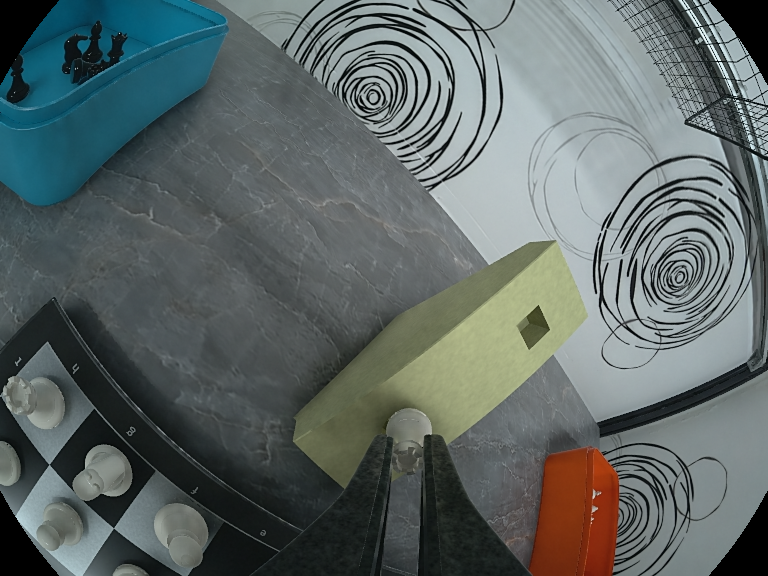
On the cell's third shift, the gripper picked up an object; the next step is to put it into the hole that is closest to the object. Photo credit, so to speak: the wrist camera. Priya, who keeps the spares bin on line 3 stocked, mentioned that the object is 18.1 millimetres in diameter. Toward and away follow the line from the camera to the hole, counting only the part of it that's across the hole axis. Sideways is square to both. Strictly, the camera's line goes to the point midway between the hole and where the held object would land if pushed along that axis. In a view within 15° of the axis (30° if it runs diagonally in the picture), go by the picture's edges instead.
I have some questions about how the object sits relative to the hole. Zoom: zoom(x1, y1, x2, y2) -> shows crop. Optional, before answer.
zoom(350, 360, 460, 470)
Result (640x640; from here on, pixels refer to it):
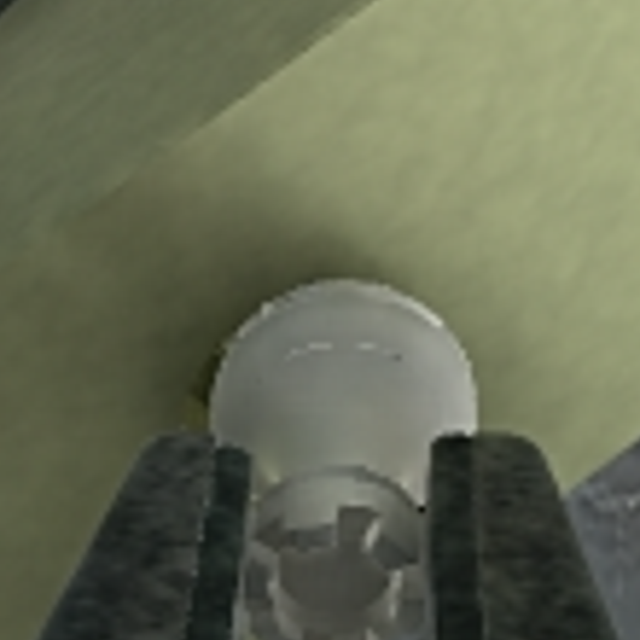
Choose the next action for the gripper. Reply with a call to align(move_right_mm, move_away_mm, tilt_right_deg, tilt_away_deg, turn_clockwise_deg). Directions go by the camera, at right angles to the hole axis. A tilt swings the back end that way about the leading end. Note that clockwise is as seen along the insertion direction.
align(-1.8, 3.2, 12, 11, 0)
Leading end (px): [344, 388]
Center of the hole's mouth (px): [328, 414]
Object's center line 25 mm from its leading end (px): [334, 571]
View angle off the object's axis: 26°
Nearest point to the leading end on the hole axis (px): [336, 431]
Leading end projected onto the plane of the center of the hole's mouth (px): [335, 371]
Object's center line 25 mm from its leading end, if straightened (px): [449, 594]
